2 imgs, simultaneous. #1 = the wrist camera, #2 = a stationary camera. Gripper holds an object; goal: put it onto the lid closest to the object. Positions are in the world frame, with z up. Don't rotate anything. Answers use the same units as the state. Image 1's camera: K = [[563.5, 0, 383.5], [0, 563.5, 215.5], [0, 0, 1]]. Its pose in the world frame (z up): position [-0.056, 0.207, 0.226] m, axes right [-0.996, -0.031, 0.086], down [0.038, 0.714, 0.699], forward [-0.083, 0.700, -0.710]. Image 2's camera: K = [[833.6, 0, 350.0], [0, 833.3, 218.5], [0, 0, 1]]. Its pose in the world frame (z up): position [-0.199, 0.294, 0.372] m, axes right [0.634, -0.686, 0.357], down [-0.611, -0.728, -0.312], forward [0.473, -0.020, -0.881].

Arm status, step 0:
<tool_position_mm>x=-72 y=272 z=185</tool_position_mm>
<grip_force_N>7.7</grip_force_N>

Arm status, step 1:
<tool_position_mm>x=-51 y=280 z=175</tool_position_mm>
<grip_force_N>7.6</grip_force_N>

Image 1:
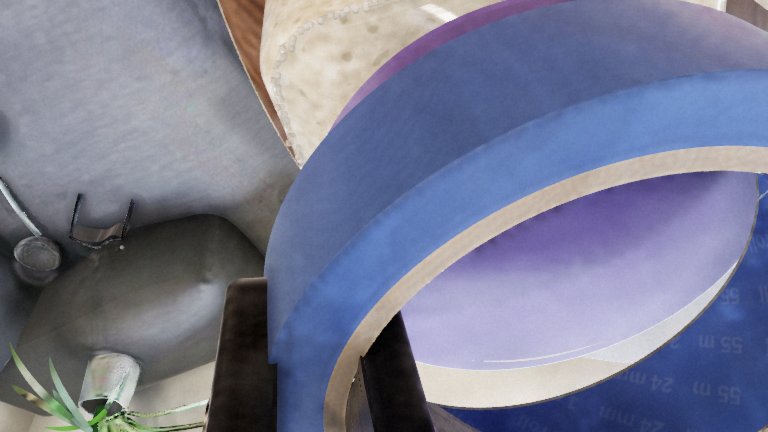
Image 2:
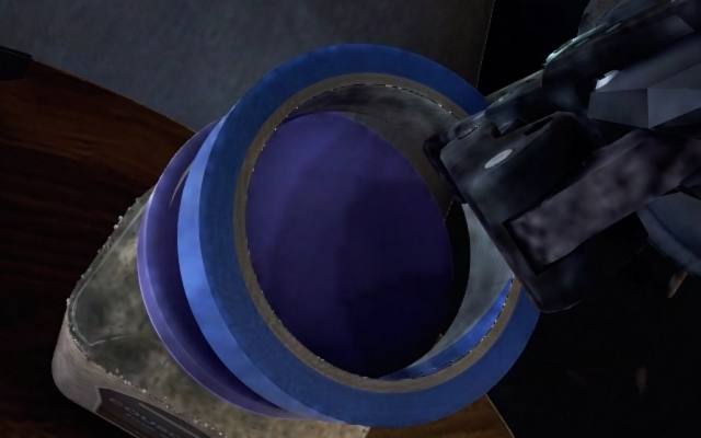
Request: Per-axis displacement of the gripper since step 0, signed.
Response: x=21 y=8 z=-10
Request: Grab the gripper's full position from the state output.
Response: x=-51 y=280 z=175
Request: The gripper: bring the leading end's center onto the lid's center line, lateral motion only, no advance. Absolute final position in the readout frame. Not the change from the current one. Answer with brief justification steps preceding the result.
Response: Now at x=-51 y=280 z=175
Move by x=-5 y=7 z=0
x: -51 - 5 = -56
y: 280 + 7 = 287
z: 175 + 0 = 175
Answer: x=-56 y=287 z=175
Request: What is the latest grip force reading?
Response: 7.6 N
